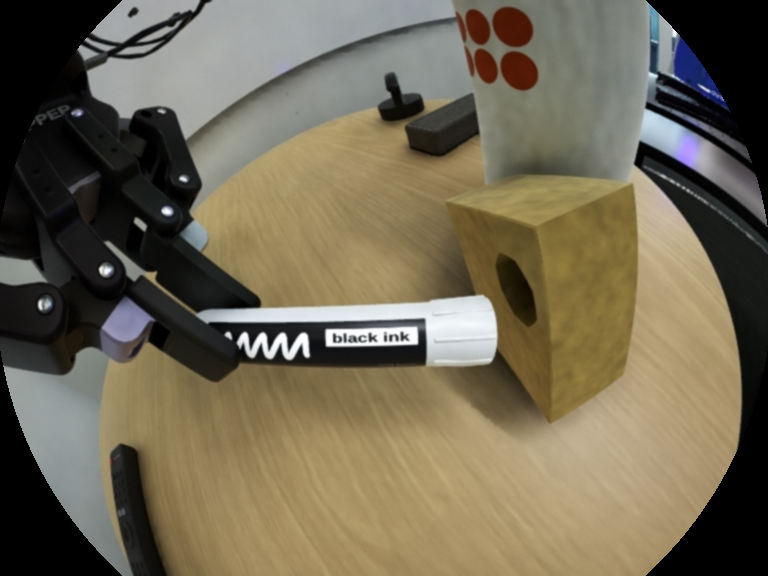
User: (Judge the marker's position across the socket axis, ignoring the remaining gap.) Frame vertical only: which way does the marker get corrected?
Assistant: Toward the top

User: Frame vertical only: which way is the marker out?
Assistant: Toward the bottom

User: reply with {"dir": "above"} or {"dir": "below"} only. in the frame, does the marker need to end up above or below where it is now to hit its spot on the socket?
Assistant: {"dir": "above"}

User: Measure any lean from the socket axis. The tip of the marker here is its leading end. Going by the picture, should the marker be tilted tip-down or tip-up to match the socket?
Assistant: tip-up

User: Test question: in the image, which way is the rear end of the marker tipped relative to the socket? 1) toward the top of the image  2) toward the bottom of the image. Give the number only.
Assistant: 1

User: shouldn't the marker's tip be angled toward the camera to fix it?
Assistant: yes
